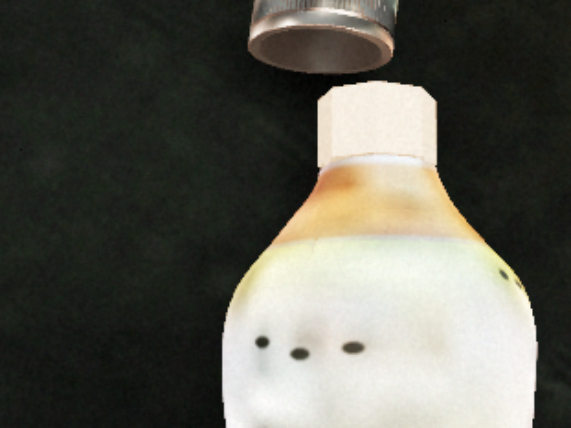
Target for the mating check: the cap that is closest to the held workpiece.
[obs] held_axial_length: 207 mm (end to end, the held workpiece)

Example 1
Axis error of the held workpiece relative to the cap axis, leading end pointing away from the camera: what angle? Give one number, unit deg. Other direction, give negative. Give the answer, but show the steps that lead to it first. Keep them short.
If it were straight, the held workpiece would be seen about 73° from end-on
It's seen about 72° from end-on
Its rear end leans 73 - 72 = 1° nearer to the camera, so its leading end points further from the camera
So: +1
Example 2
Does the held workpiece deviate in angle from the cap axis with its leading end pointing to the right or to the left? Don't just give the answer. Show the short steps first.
Leading end at [376, 99]
50 mm back along its center line: [377, 321]
If it were straight, that would be at [357, 320]
The difference has a component of 19.7 px to the right
At about 4.61 px/mm, that's 19.7 / 4.61 = 4.3 mm
Its rear end leans asin(4.3 / 50) = 5° that way, so its leading end points to the left
So: left
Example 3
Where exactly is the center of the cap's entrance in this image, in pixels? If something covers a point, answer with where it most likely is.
[320, 51]
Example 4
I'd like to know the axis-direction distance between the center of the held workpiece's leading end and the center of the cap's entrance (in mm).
10.4 mm
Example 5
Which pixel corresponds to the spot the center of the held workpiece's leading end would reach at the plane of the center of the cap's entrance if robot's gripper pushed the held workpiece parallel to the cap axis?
[380, 57]
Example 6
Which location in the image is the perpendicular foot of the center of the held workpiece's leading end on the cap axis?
[315, 93]
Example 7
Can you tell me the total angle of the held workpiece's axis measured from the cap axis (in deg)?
5 deg
